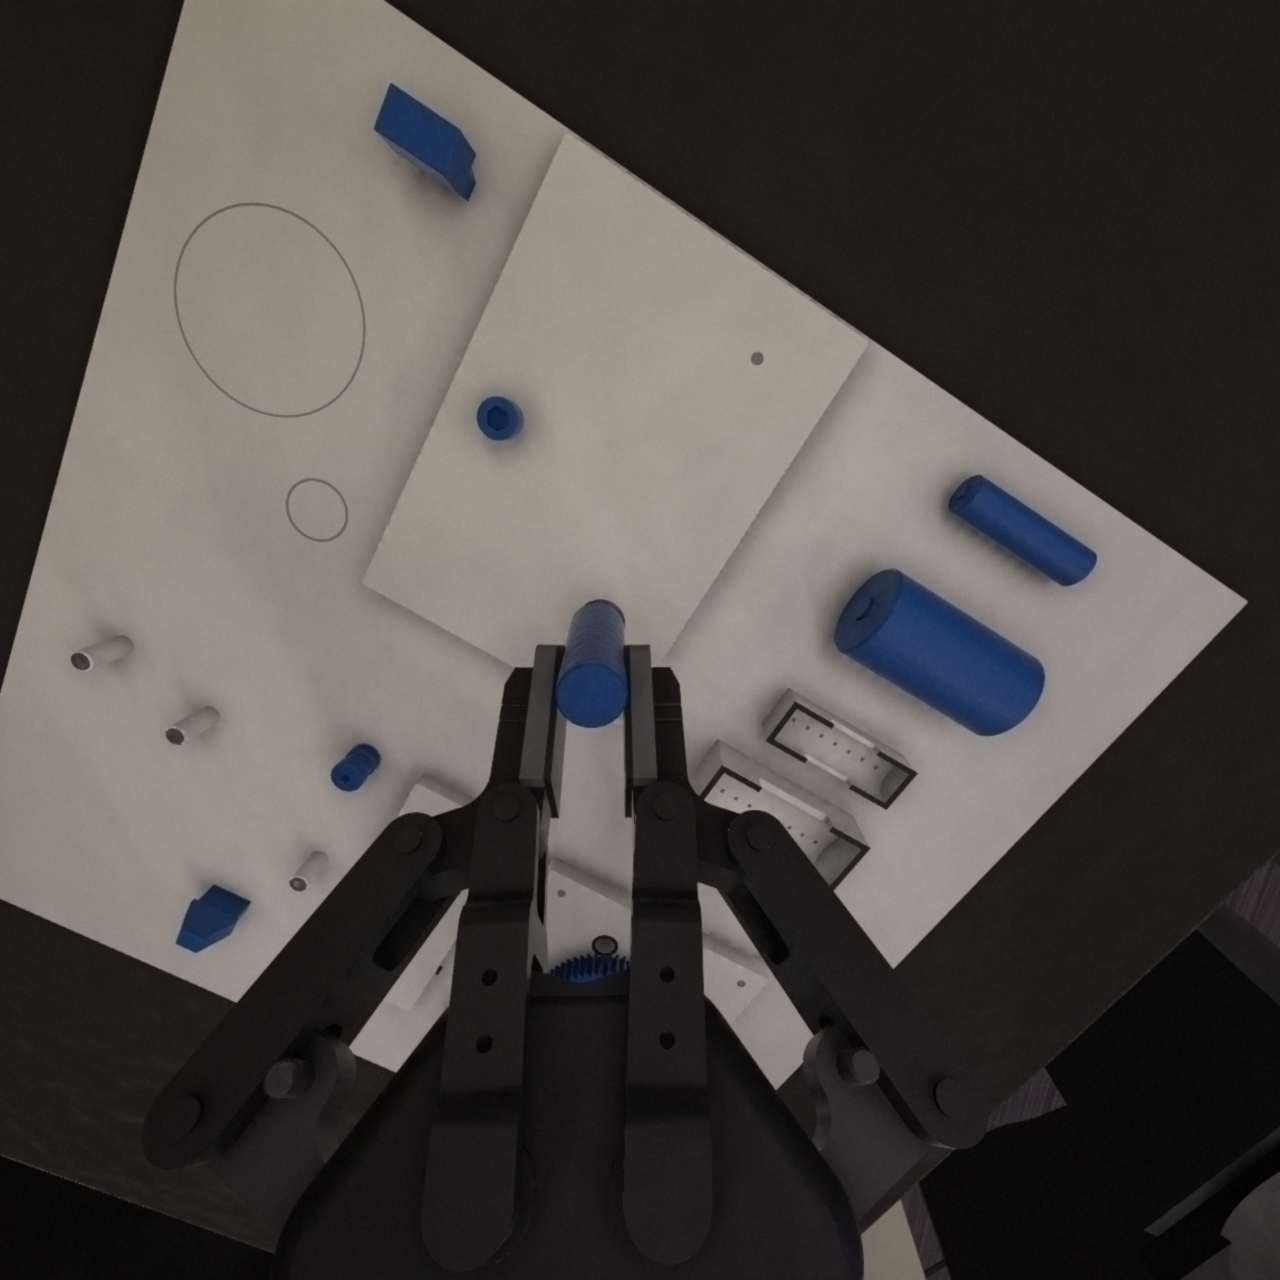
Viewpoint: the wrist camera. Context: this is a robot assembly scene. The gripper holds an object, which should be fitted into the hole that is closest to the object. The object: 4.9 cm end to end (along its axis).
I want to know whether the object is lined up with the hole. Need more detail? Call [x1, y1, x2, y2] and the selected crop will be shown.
[540, 510, 730, 700]
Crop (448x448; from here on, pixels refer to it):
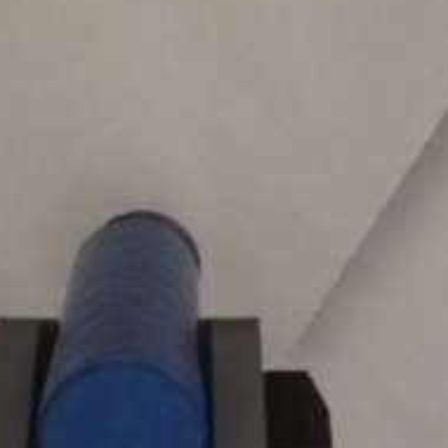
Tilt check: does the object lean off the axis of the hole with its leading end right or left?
Left
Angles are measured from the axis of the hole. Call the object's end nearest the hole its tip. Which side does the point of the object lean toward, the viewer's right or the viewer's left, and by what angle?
The viewer's left, 4°
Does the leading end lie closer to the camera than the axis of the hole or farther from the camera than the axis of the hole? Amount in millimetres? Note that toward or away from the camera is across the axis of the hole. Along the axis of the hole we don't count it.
7.8 mm closer
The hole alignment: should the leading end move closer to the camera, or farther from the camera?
Farther
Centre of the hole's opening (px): [143, 266]
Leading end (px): [134, 278]
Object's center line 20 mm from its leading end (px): [129, 334]
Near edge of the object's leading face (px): [154, 220]
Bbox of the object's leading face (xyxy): [71, 217, 197, 337]
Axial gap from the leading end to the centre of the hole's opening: 30.2 mm
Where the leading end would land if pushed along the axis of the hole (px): [155, 217]
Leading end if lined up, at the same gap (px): [120, 335]
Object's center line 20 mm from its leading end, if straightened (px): [116, 330]
